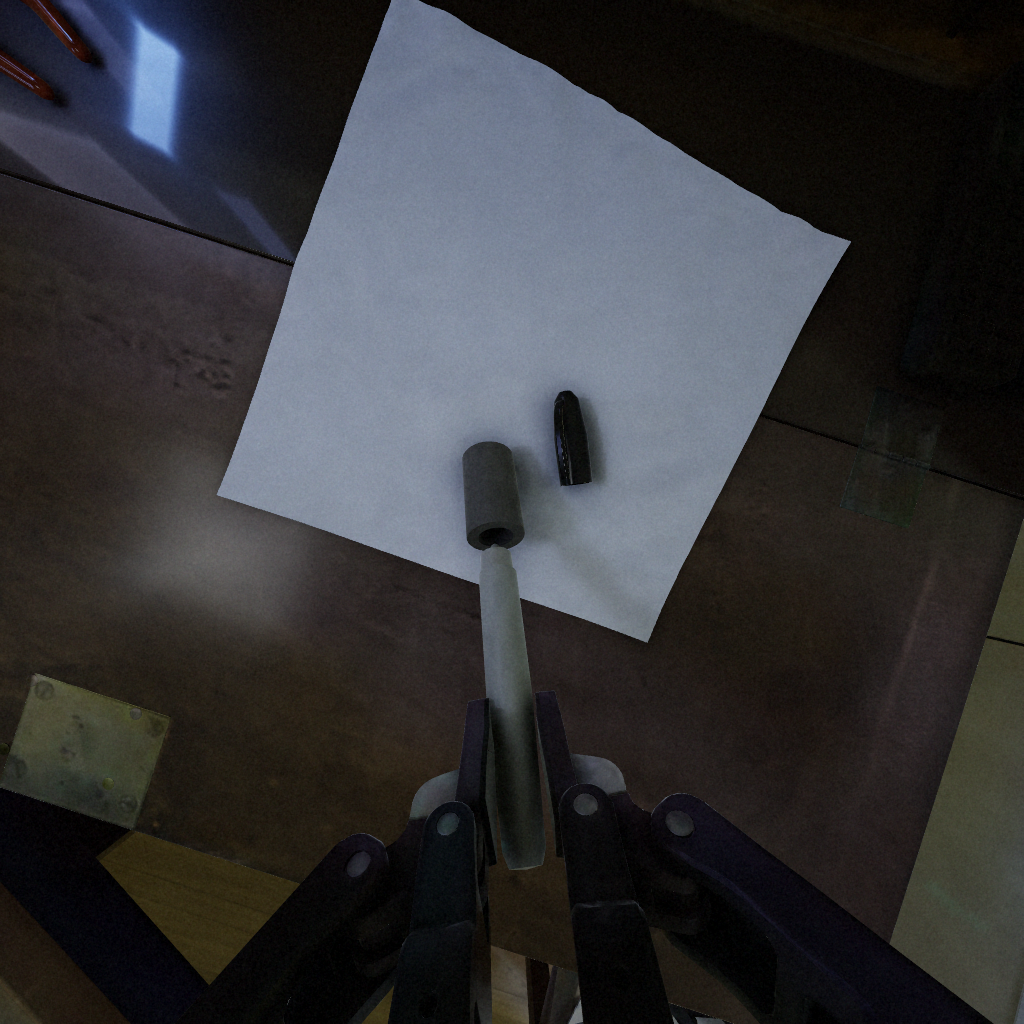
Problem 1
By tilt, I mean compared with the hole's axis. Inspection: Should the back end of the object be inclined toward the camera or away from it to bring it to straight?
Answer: The back end should be inclined 8° away from the camera.
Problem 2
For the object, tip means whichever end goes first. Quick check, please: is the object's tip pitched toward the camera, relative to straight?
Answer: No
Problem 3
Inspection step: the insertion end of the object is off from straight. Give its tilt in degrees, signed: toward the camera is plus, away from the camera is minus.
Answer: -8°
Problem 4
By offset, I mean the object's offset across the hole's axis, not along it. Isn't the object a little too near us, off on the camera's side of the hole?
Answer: Yes
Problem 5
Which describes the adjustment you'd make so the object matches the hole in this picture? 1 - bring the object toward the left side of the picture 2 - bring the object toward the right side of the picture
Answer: 2
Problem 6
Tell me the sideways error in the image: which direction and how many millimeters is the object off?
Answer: Left, 0.9 mm
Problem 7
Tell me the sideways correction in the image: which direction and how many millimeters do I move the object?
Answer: Right, 0.9 mm
